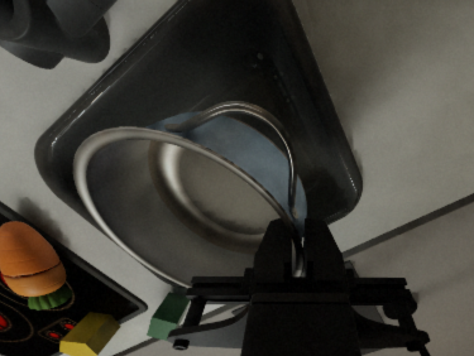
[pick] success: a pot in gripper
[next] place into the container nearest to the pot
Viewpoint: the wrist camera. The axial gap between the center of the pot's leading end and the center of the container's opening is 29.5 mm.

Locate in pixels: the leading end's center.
(234, 194)
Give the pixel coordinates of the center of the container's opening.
(203, 185)
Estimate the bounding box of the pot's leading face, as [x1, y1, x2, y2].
[169, 122, 298, 240]
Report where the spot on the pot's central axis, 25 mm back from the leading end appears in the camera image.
(219, 215)
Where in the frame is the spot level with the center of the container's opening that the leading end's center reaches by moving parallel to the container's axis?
(243, 182)
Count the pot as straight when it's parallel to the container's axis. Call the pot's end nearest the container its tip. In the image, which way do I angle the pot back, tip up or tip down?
Tip down
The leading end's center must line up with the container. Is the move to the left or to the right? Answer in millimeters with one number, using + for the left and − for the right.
+34
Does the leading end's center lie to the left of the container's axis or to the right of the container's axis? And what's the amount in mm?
Right, 34 mm
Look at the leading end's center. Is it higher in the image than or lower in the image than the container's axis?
Higher
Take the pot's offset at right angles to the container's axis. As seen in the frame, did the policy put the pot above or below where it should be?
Above
